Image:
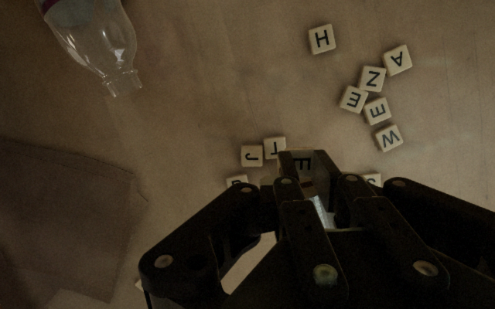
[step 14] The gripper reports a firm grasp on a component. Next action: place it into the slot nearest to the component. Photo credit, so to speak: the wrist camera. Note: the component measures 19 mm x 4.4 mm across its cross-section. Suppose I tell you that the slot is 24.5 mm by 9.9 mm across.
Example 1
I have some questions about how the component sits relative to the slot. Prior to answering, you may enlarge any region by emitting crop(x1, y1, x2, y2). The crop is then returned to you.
crop(260, 130, 370, 240)
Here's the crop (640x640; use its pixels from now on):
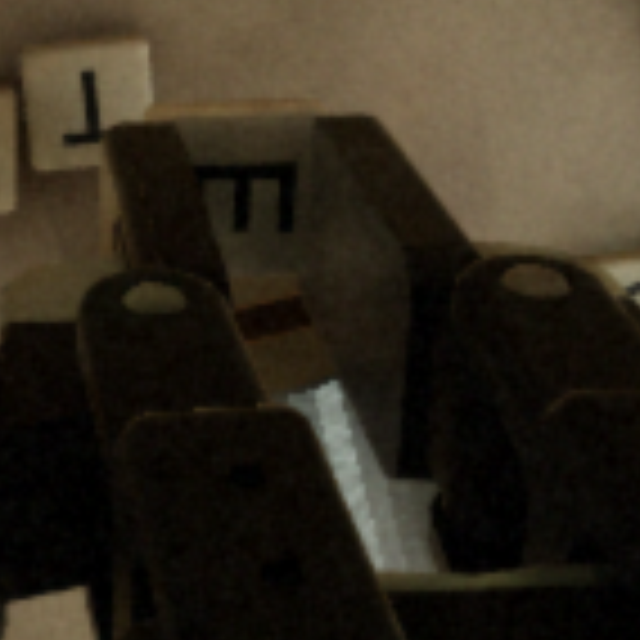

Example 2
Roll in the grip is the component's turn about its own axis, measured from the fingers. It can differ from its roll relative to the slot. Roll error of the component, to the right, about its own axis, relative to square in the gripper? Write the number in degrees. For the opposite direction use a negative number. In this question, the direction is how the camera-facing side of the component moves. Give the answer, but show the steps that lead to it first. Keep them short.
Across its leading end, its midline runs from (143, 273) to (320, 269)
Square in the fingers, that would run from (143, 274) to (319, 268)
So it's rolled about 2° to the left
Answer: -2

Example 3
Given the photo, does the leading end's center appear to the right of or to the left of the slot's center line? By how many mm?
right, 0.3 mm

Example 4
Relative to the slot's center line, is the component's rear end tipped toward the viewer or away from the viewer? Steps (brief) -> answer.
If it were straight, the component would be seen about 70° from end-on
It's seen about 64° from end-on
Its rear end leans 70 - 64 = 6° toward the viewer, so its leading end points away from the viewer
Answer: toward

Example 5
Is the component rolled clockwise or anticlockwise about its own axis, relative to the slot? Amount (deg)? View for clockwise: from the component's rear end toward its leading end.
0 degrees

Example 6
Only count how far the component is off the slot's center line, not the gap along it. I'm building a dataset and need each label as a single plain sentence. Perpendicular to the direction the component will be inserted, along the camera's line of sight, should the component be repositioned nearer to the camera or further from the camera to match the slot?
It should be repositioned further from the camera.

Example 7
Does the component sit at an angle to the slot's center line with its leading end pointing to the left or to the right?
left
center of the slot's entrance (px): (242, 325)
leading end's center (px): (231, 271)
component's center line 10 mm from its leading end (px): (234, 186)
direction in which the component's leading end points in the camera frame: [0.04, 0.93, 0.36]
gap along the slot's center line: 10.6 mm
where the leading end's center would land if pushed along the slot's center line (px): (254, 359)
